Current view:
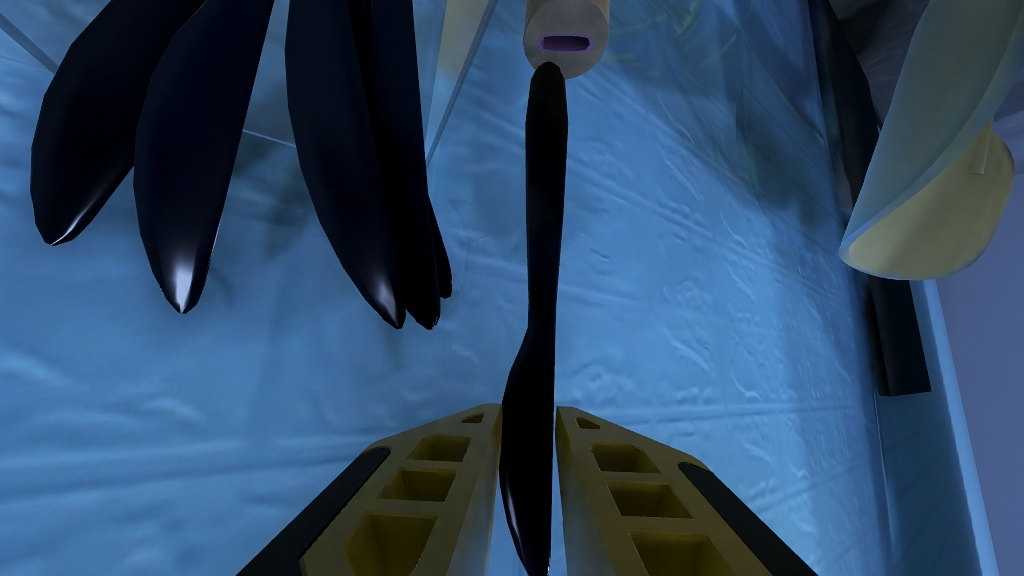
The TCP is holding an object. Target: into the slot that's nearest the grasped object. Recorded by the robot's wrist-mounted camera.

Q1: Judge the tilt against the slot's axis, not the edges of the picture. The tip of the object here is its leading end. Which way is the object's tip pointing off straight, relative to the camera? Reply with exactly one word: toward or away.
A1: toward

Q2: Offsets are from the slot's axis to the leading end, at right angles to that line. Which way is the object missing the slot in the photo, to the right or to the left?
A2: It's missing it to the left.

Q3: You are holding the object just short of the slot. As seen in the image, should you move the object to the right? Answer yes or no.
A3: Yes
